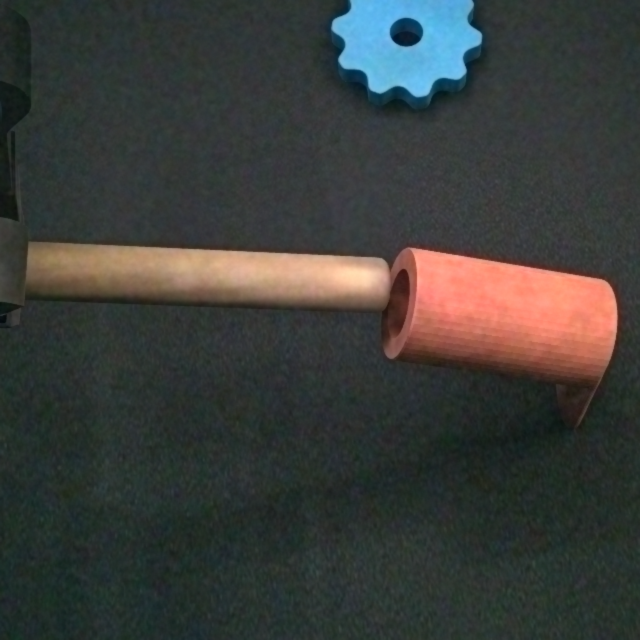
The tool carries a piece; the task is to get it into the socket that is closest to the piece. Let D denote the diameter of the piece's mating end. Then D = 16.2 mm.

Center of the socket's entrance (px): [398, 303]
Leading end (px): [386, 285]
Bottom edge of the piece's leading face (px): [384, 312]
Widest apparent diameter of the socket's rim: 70 px
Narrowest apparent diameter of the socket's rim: 20 px
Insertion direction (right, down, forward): [0.96, 0.14, 0.23]
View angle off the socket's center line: 73.5°
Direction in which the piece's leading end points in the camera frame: [0.98, 0.02, 0.22]
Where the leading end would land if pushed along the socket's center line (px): [398, 287]
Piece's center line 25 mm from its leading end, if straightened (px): [300, 272]
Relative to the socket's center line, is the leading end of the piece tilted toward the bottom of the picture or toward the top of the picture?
Up
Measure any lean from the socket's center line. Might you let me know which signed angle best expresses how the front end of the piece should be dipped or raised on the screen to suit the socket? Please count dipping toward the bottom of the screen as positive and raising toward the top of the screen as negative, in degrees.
+7.1°
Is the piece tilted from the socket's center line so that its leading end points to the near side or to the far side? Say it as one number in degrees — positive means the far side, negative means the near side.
-0.6
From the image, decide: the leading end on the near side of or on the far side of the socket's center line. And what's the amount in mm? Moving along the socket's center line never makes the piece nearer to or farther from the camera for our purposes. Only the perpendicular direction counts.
2.8 mm to the far side
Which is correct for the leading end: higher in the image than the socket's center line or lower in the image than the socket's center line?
Higher
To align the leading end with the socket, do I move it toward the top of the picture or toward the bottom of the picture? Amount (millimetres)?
4.4 mm down
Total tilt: 7.1°
